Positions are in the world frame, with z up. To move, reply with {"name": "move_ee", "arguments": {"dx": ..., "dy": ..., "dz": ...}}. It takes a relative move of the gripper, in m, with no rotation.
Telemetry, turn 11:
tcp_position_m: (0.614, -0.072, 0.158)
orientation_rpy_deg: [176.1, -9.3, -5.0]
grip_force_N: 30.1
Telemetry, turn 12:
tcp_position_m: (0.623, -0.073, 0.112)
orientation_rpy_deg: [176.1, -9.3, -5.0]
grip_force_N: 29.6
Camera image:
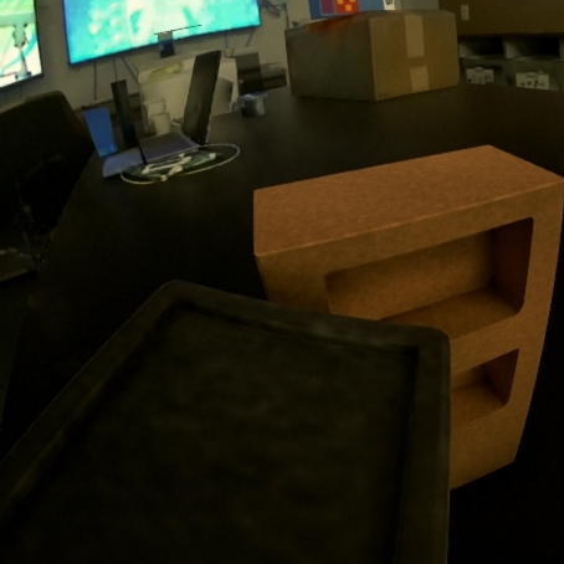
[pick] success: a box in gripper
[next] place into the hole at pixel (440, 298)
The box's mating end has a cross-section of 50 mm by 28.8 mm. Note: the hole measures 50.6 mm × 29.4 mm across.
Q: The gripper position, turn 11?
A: (0.614, -0.072, 0.158)
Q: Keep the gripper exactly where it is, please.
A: {"name": "move_ee", "arguments": {"dx": 0.000, "dy": 0.000, "dz": 0.000}}
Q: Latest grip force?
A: 29.6 N
